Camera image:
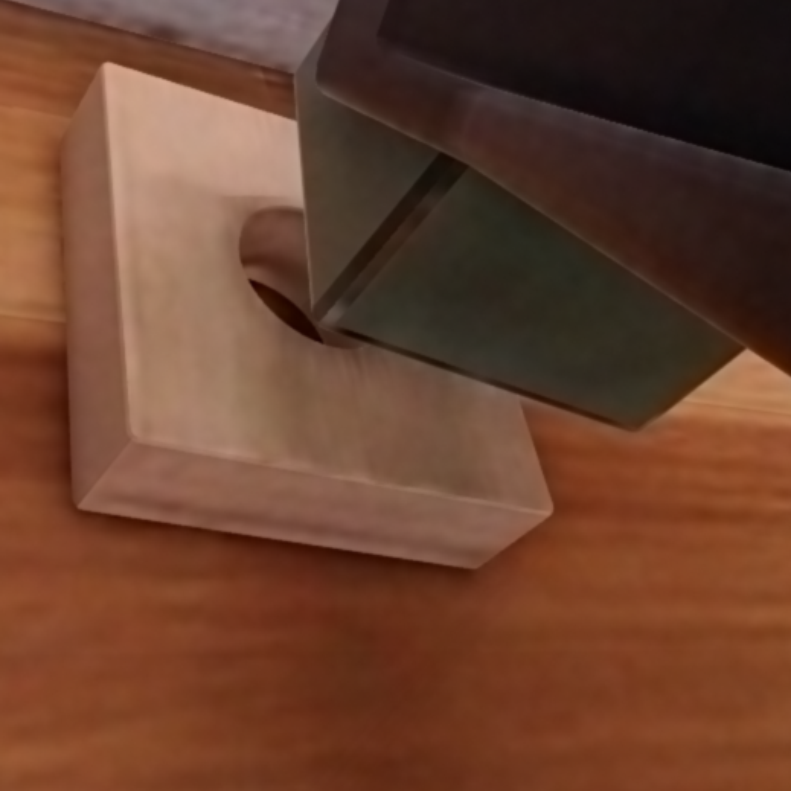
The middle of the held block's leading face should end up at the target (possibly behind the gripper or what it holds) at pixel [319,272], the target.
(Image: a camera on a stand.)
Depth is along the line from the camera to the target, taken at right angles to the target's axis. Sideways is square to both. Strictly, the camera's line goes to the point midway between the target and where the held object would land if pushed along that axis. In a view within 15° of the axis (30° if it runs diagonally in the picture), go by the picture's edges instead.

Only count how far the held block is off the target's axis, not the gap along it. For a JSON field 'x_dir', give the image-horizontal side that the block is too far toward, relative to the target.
right
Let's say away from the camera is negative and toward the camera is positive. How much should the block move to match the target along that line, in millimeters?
-5.3 mm
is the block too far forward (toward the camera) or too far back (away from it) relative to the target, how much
too far forward, 5.3 mm
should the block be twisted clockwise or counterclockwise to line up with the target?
counterclockwise
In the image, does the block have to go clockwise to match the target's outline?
No.
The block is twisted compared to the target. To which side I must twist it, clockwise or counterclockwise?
Counterclockwise
